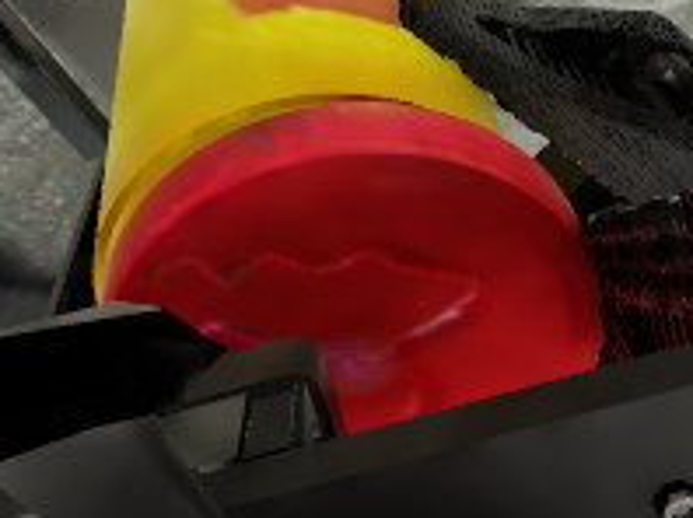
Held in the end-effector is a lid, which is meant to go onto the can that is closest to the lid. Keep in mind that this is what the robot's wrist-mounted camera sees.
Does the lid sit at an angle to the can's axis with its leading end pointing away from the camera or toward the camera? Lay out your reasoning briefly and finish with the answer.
If it were straight, the lid would be seen about 47° from end-on
It's seen about 42° from end-on
Its back end leans 47 - 42 = 5° toward the camera, so its leading end points away from the camera
So: Away
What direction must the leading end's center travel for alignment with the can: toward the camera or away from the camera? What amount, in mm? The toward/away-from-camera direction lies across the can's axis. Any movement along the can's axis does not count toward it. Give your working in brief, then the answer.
Leading end at (348, 315), can at (319, 279)
Gap along the axis ≈ 8.6 mm
Pushed straight on, it lands at (343, 282)
Its miss has a component of 5.8 px away from the camera
Scale that way ≈ 3.77 px/mm
Offset = 5.8 / 3.77 = 1.5 mm
So: 1.5 mm toward
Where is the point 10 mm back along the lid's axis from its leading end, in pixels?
(354, 353)
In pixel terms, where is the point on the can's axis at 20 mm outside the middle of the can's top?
(331, 361)
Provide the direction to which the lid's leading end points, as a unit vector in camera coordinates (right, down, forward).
[-0.09, -0.57, 0.81]
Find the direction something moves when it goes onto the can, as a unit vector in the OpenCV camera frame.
[-0.11, -0.65, 0.75]
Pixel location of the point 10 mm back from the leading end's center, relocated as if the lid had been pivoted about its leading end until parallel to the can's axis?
(355, 357)
